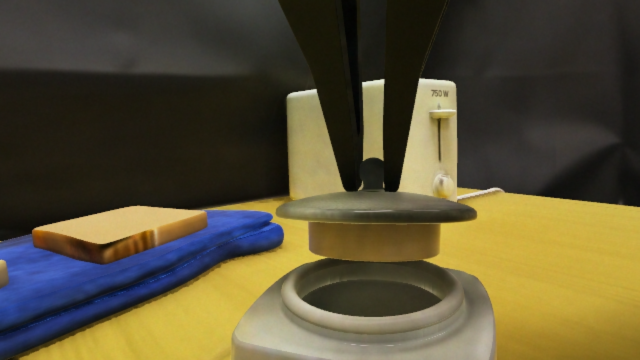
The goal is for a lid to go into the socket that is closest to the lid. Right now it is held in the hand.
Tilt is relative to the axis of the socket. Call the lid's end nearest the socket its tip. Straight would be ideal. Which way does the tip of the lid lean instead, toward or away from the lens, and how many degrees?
Toward the lens, 10°
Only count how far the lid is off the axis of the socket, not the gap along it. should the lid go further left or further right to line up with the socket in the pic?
further left
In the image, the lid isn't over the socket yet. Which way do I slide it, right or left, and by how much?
Left, 1.2 mm
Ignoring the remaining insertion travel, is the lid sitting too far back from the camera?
Yes.
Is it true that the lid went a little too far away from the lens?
Yes
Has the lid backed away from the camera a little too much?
Yes
